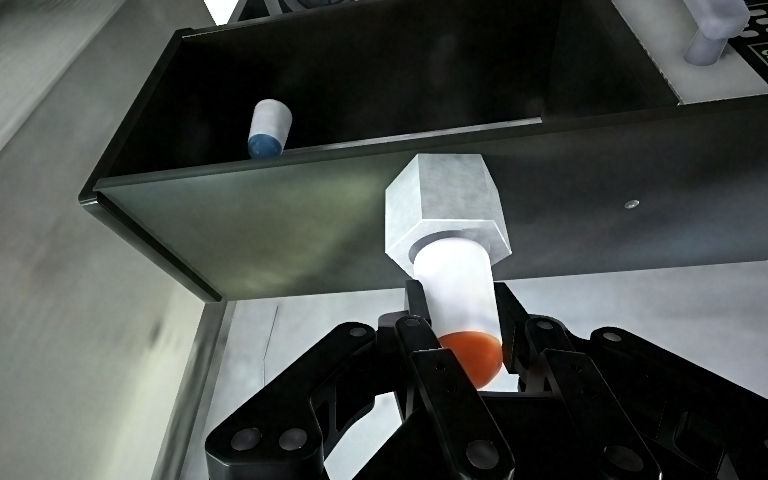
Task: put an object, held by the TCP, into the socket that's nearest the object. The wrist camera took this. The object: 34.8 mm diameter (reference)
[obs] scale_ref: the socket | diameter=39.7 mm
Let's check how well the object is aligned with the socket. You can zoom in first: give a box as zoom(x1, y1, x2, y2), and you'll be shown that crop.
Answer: zoom(330, 190, 580, 440)
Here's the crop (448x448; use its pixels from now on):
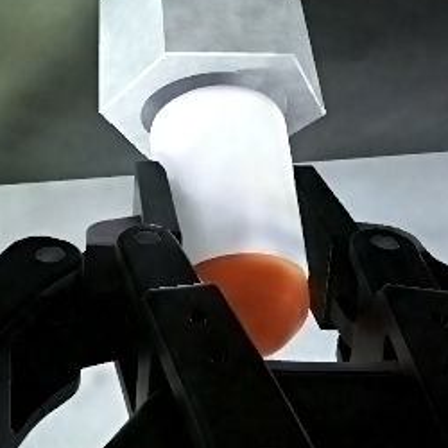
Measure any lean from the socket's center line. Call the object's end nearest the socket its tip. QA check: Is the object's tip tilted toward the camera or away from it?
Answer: The tip is tilted 8° away from the camera.
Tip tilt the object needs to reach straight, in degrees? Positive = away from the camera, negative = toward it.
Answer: -8°
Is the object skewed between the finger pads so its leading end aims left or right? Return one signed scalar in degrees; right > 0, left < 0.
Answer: 0
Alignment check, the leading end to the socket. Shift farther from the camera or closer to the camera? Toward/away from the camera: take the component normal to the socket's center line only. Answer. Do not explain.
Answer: farther
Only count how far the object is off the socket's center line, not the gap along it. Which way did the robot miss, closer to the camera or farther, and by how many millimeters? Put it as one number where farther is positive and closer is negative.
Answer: -5.0 mm
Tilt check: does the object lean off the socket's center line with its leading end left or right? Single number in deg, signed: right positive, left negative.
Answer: -2
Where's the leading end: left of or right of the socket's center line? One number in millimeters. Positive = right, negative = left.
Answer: 0.4
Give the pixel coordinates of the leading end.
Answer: (215, 124)
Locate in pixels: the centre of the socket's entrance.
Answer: (212, 114)
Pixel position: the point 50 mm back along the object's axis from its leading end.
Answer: (242, 304)
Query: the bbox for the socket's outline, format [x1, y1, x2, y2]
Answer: [140, 71, 286, 149]
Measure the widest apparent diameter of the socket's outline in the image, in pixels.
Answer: 147 px
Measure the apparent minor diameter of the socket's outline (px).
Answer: 76 px
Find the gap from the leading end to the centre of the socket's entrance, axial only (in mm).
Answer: 6.3 mm
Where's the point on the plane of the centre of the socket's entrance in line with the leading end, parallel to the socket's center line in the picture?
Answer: (213, 104)
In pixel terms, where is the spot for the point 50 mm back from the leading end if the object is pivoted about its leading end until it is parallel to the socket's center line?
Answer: (236, 316)
